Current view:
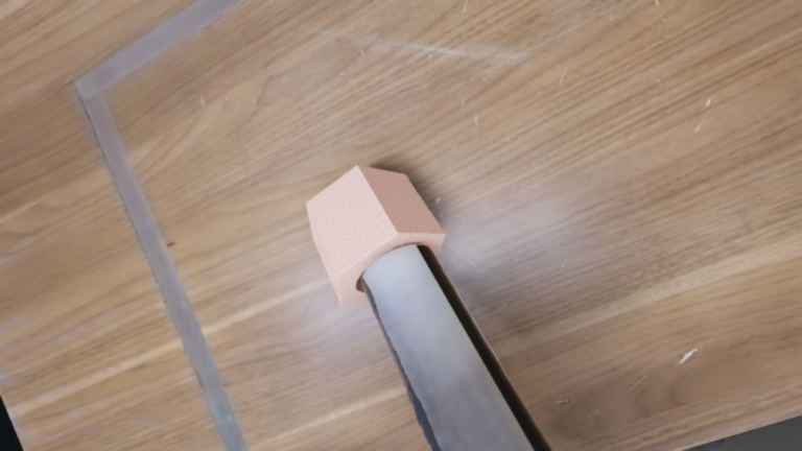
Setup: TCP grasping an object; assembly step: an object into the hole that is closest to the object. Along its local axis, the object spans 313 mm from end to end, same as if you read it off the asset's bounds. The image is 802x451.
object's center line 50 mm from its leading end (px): [436, 343]
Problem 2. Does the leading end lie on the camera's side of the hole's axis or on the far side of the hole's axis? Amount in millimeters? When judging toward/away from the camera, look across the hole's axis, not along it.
camera's side, 7.0 mm
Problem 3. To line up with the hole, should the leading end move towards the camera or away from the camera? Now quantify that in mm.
away, 7.0 mm
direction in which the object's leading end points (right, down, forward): [-0.42, -0.75, 0.51]
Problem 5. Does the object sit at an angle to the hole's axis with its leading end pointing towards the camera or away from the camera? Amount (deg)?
0°
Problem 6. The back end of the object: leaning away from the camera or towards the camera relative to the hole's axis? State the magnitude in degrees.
0°
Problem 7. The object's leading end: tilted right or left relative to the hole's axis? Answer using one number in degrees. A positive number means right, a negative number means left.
+2
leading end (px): [396, 266]
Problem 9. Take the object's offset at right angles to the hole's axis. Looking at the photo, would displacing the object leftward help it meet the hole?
Yes
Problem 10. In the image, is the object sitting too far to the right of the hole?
Yes
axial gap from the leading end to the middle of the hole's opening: 1.7 mm
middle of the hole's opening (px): [392, 271]
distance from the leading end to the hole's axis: 7.9 mm
